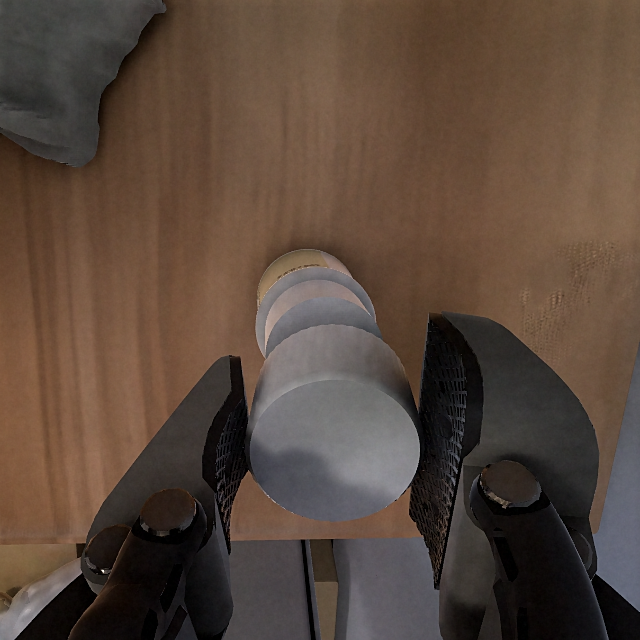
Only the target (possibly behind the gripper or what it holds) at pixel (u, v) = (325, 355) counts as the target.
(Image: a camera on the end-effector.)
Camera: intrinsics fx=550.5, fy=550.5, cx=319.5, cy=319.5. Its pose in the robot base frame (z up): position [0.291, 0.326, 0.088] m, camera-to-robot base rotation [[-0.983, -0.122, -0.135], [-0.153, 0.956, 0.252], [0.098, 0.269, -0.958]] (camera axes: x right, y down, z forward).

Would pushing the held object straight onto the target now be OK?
No. Swing the held object's tail end 7° right and 5° to the near side, pivoting on its leading end. Shift the held object 1.3 mm right and 3.8 mm to the near side. Then push it straight on.
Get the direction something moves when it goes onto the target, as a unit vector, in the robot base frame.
[0.00, 0.00, -1.00]
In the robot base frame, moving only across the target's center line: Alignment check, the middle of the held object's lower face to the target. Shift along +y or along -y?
-y
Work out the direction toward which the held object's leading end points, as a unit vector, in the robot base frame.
[-0.08, -0.13, -0.99]
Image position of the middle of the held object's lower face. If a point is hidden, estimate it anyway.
[332, 394]
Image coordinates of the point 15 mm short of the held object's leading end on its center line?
[333, 429]
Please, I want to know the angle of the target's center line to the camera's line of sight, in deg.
20°
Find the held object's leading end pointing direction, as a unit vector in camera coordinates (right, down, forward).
[0.00, -0.38, 0.92]
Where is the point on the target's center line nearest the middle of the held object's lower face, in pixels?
[333, 378]
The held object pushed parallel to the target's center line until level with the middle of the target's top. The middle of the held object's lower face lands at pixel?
[324, 369]
